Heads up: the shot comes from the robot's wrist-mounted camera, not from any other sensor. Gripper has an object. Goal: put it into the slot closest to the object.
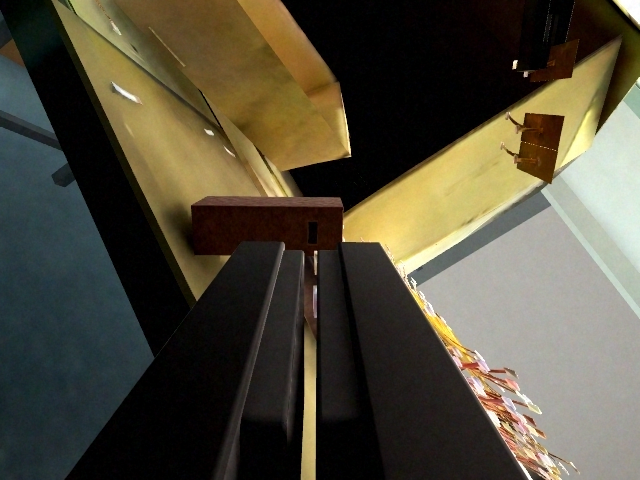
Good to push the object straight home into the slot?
Not yet. Shift the object 2 mm left and 2 mm toward the top of the picture. Then guide it straight in.

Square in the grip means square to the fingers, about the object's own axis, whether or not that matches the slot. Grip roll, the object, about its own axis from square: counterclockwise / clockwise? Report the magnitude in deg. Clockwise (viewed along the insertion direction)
counterclockwise, 1°

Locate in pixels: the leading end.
(315, 259)

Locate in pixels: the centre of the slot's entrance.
(312, 232)

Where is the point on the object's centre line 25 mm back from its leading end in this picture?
(316, 284)

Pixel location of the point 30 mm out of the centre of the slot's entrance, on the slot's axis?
(311, 251)

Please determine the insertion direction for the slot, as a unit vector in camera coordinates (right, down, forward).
[0.00, -0.26, 0.97]

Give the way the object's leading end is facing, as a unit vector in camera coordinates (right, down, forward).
[-0.02, -0.25, 0.97]

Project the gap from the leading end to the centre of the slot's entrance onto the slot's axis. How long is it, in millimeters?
Hard to tell when looking along the axis: probably 20 to 39 mm. A side view would help.

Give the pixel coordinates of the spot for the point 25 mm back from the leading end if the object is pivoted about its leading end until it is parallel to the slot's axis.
(315, 284)

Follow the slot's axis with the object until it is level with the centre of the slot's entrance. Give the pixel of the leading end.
(316, 236)
